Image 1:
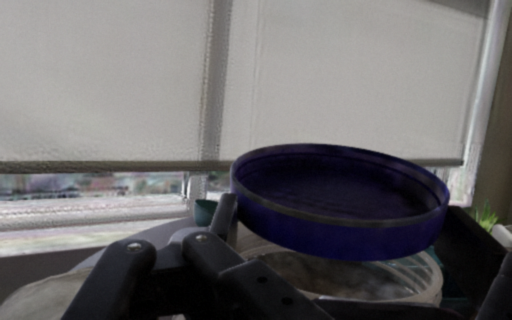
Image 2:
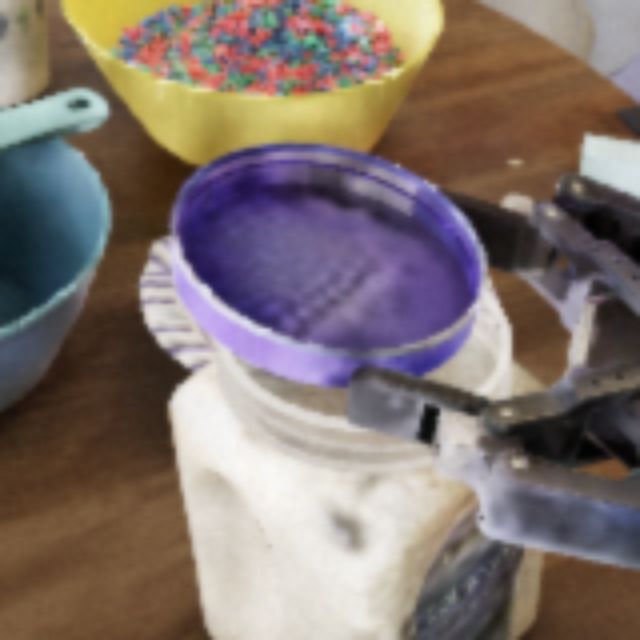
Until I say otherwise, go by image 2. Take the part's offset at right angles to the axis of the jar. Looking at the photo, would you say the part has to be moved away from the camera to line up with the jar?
No

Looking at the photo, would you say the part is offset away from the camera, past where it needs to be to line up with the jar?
Yes

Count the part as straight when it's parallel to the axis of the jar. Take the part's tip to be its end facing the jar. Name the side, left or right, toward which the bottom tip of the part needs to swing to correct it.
right

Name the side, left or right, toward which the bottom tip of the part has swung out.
left

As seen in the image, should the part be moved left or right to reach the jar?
Right

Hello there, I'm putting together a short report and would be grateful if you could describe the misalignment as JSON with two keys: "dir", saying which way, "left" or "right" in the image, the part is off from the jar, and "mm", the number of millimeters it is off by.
{"dir": "left", "mm": 11.4}

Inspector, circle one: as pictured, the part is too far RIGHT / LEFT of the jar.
Left

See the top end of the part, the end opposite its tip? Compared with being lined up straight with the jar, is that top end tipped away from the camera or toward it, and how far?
Toward the camera, 4.6 degrees.
